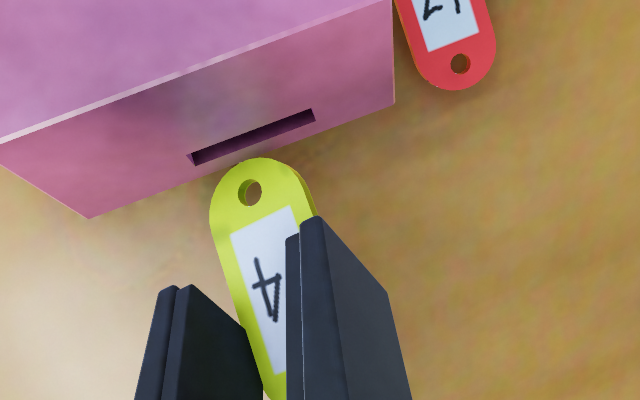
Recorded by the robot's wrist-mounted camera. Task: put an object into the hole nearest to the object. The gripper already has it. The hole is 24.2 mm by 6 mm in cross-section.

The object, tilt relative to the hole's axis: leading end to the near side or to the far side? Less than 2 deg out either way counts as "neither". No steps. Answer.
neither
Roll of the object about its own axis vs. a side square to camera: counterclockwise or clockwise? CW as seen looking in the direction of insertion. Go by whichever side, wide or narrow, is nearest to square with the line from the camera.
Counterclockwise
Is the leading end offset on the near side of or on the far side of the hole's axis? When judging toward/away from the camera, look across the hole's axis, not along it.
Far side
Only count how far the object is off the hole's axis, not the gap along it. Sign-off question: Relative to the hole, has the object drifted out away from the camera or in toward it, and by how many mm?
Out away from the camera, 10.3 mm
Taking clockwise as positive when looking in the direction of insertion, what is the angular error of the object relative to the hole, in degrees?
-19.2°
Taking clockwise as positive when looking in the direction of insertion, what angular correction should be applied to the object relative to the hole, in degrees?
19.2°
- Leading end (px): (243, 164)
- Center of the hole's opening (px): (252, 137)
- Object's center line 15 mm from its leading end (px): (267, 233)
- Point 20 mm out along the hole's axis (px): (286, 236)
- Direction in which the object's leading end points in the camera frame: [-0.33, -0.90, 0.29]
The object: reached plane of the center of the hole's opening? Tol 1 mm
Yes
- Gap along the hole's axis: 0.1 mm
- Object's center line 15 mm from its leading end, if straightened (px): (266, 233)
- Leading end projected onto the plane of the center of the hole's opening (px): (243, 164)
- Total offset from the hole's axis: 10.8 mm
